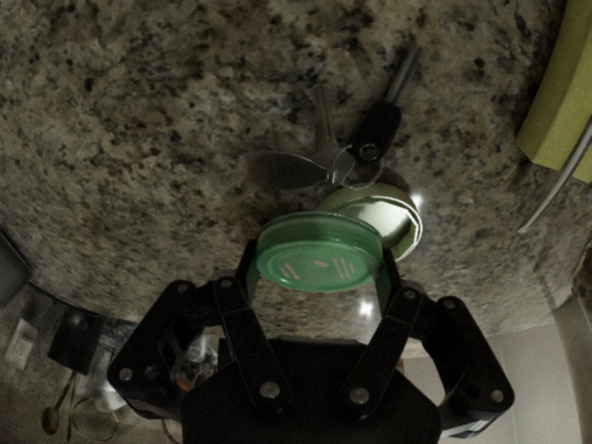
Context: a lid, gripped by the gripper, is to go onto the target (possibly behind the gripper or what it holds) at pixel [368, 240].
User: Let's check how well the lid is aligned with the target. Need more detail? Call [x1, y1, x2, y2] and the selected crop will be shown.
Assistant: [140, 70, 490, 420]
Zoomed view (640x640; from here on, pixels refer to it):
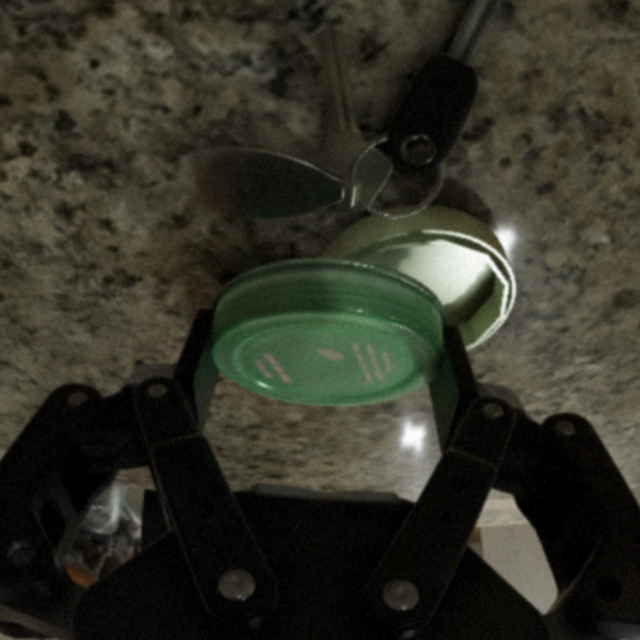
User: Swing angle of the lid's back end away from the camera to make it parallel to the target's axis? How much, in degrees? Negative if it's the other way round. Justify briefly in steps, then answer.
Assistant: If it were straight, the lid would be seen about 51° from end-on
It's seen about 62° from end-on
Its back end leans 62 - 51 = 11° further from the camera, so its leading end points nearer to the camera
Final answer: -11
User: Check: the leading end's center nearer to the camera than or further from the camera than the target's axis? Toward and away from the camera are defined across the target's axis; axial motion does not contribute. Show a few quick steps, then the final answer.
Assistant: Leading end at (328, 325), target at (417, 311)
Gap along the axis ≈ 8.4 mm
Pushed straight on, it lands at (328, 304)
Its miss has a component of 14.5 px nearer to the camera
Scale that way ≈ 2.0 px/mm
Offset = 14.5 / 2.0 = 7.2 mm
Final answer: Nearer
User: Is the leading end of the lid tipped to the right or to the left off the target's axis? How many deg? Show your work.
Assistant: Leading end at (328, 325)
10 mm back along its center line: (326, 354)
If it were straight, that would be at (328, 351)
The difference has a component of 2.1 px to the left
At about 3.34 px/mm, that's 2.1 / 3.34 = 0.6 mm
Its back end leans asin(0.6 / 10) = 3° that way, so its leading end points to the right
Final answer: 3 deg right
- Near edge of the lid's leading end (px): (309, 256)
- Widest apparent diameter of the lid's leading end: 235 px
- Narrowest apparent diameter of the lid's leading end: 115 px
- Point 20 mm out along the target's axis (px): (424, 362)
